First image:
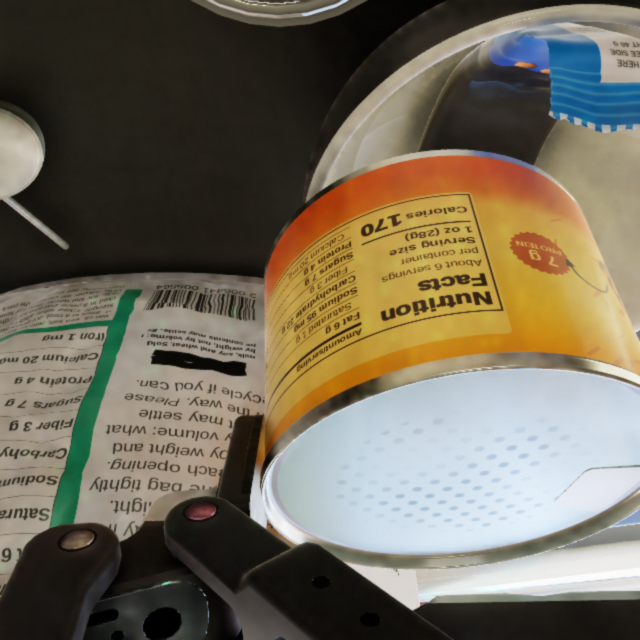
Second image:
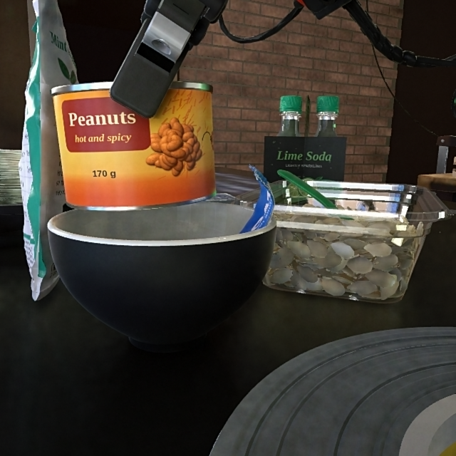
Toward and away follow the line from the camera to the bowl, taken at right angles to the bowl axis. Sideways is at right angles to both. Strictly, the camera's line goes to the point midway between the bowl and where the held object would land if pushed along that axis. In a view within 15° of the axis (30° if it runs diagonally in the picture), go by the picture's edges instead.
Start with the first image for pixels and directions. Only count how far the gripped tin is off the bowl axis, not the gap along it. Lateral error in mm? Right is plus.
-28.1 mm
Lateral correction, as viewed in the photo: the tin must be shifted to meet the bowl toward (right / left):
Right
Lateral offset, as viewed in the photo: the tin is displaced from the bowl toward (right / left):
Left
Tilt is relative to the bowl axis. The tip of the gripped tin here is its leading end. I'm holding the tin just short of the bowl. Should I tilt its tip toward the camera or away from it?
Away from the camera.
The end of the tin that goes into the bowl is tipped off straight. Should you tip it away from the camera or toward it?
away
